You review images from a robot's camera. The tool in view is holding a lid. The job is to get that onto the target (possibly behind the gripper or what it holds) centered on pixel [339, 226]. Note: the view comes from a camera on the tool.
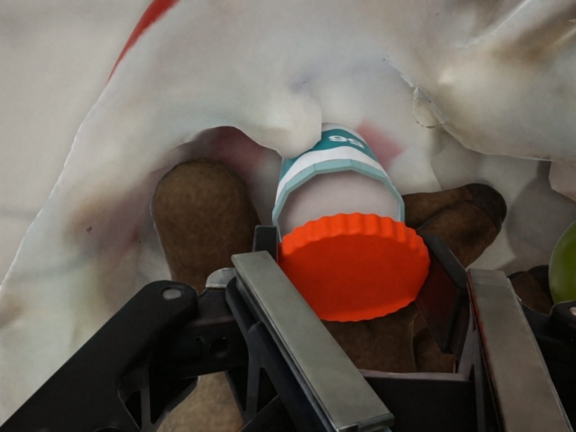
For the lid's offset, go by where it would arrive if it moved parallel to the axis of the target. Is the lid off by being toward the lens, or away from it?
Away from the lens, 8.6 mm.

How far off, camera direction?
8.6 mm too far from the camera.

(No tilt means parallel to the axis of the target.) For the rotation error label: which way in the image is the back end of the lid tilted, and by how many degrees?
Left, 5°

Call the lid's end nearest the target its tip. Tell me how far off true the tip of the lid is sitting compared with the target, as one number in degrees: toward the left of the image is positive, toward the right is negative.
-5°

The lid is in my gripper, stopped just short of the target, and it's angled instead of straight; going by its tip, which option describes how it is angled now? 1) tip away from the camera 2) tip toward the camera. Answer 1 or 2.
2

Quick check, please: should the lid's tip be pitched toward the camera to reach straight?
No

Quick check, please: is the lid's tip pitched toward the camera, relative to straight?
Yes
